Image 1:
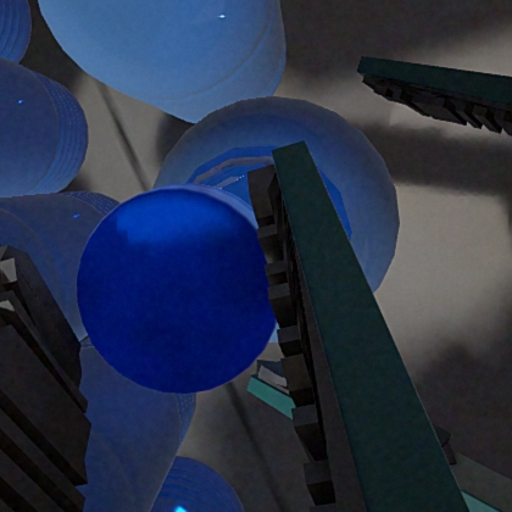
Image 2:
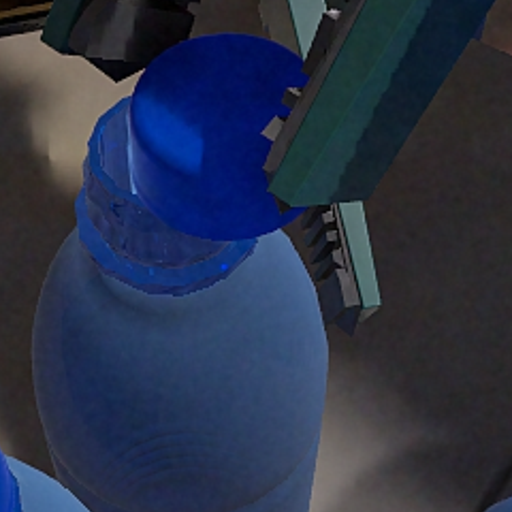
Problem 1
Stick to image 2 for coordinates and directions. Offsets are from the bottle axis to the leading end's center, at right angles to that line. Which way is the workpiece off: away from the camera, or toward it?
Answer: toward

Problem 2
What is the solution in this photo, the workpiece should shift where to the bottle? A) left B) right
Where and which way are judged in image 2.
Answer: A

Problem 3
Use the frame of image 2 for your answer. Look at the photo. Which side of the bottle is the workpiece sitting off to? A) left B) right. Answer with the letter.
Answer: B
